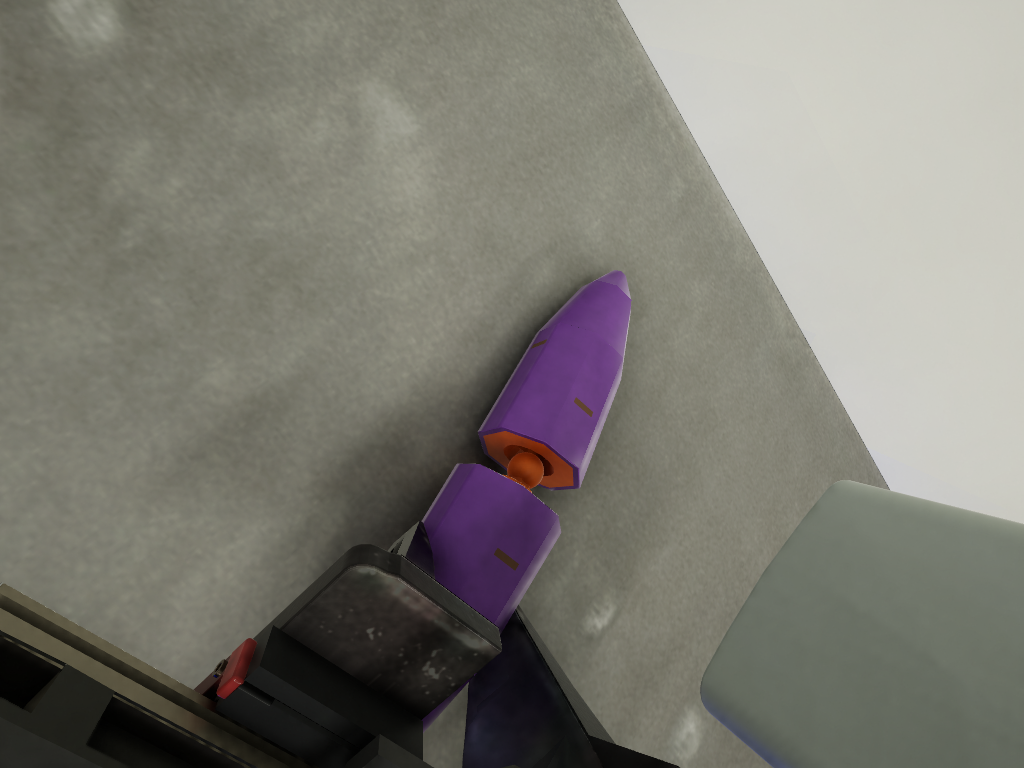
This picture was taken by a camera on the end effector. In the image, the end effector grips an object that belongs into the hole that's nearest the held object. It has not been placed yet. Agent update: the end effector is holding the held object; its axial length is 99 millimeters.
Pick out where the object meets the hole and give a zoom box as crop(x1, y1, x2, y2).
crop(420, 360, 620, 560)
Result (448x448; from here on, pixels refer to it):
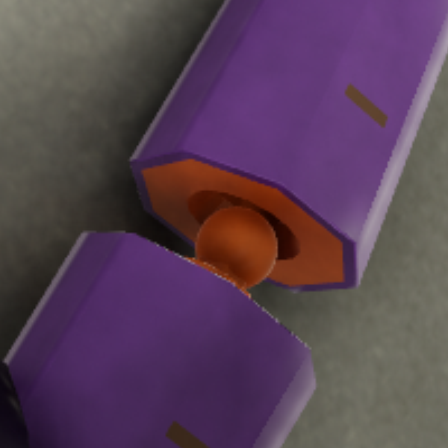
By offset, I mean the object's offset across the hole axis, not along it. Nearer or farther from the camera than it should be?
nearer
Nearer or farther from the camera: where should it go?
farther
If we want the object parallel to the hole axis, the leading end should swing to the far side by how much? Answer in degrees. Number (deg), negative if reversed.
4
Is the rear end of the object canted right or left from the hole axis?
left
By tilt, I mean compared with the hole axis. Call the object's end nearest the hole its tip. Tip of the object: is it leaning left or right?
Right.
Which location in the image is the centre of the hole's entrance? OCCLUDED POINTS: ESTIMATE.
(243, 225)
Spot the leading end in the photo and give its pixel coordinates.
(256, 214)
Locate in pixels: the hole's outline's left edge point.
(190, 198)
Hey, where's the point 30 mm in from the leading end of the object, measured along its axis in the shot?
(140, 407)
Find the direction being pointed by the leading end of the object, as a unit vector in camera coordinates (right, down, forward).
[0.51, -0.77, 0.40]
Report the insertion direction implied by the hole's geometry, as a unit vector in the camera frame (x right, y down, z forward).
[0.42, -0.78, 0.46]
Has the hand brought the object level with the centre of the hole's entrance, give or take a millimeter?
yes
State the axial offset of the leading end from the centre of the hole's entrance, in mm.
0.6 mm
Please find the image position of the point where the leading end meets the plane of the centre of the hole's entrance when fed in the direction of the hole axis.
(258, 211)
